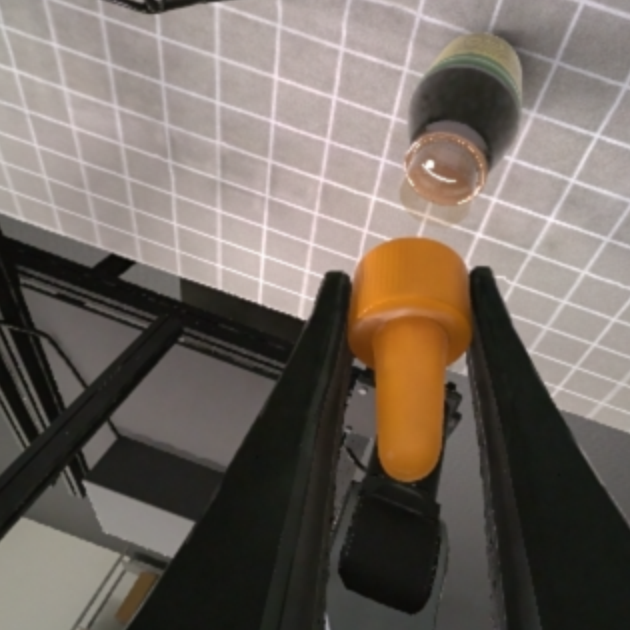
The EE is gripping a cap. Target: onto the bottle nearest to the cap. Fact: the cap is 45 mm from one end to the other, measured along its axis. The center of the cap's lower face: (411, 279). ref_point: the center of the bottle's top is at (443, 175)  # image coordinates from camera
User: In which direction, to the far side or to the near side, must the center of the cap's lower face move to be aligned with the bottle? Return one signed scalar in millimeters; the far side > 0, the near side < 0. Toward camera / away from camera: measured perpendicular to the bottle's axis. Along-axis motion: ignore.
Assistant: -7.7

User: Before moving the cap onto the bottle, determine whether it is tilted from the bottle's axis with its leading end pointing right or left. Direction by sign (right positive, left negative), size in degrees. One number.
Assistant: -14

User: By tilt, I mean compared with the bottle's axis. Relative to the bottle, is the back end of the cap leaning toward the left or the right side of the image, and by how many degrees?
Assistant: Toward the right side, 14 degrees

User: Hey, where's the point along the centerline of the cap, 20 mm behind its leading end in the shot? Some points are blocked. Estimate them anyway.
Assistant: (411, 346)

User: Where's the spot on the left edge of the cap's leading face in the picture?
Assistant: (354, 270)

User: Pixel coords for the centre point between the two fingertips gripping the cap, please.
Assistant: (410, 286)

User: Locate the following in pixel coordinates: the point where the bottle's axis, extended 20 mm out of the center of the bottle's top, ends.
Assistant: (432, 206)

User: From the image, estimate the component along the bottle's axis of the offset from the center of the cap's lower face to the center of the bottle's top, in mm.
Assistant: 43.8

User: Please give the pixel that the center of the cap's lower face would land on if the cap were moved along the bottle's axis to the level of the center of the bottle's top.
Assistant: (441, 192)
